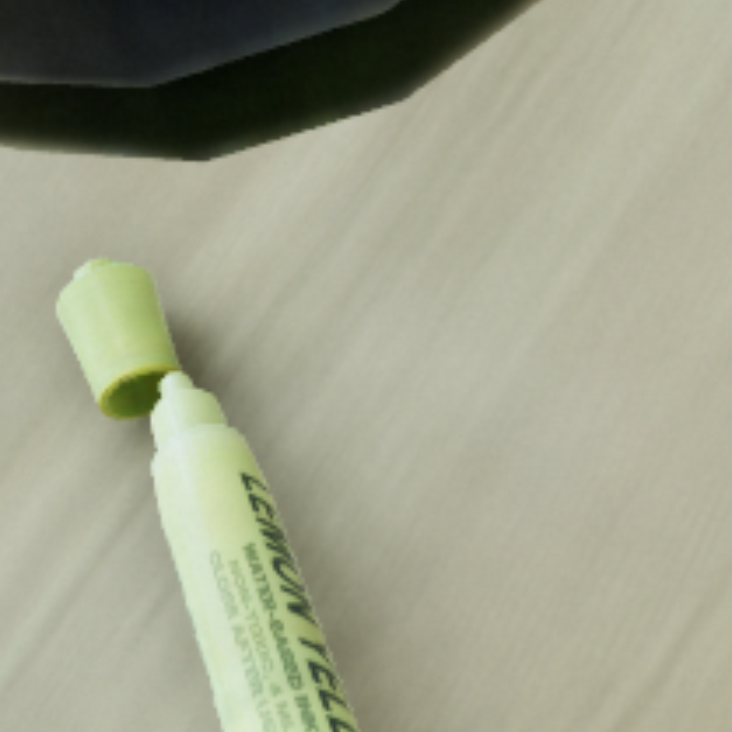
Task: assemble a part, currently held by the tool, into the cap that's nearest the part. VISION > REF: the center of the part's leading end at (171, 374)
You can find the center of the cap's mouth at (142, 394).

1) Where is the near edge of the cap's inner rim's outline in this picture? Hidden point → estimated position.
(134, 376)
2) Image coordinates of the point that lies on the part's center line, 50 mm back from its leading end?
(250, 611)
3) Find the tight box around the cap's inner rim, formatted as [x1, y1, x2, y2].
[106, 372, 177, 415]
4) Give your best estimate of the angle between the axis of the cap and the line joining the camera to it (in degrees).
59 degrees
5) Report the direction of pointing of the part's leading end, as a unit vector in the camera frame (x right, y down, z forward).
[-0.27, -0.74, 0.62]
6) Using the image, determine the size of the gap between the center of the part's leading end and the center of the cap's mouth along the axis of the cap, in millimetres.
1.4 mm
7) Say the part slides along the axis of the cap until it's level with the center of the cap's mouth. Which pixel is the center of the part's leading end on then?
(169, 367)
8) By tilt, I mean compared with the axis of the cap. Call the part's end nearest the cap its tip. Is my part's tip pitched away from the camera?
Yes.
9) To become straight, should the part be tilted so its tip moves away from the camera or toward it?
It should be tilted so its tip moves toward the camera.
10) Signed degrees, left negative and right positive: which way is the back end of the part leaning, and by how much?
-2°
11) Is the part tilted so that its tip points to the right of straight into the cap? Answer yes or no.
yes
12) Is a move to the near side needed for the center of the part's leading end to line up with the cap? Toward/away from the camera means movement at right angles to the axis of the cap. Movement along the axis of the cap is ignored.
no
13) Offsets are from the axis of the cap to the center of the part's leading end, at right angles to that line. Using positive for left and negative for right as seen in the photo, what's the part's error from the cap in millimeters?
-6.0 mm
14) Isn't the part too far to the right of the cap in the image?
Yes
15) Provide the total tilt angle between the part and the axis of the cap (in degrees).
11 degrees
